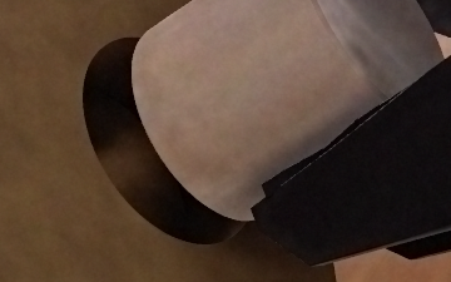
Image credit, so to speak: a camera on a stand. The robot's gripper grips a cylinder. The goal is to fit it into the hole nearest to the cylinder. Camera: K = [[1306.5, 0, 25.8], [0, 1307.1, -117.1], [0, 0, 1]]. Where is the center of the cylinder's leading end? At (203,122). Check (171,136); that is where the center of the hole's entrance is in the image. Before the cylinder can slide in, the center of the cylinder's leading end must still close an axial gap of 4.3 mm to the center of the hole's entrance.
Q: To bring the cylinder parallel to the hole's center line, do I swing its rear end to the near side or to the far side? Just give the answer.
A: near side

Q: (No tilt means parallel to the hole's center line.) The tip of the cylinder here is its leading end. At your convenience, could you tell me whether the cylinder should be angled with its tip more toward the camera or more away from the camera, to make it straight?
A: Away

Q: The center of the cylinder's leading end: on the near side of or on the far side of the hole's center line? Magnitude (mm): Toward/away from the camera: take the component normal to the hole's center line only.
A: far side, 2.1 mm

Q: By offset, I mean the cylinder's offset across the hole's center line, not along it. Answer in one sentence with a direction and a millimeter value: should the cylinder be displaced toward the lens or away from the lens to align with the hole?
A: It should be displaced 2.1 mm toward the lens.
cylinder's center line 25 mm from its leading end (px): (348,34)
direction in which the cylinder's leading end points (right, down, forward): [-0.66, 0.54, 0.52]
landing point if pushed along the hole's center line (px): (183,136)
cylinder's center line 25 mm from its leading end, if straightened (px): (335,35)
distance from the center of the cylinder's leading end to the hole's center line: 2.2 mm
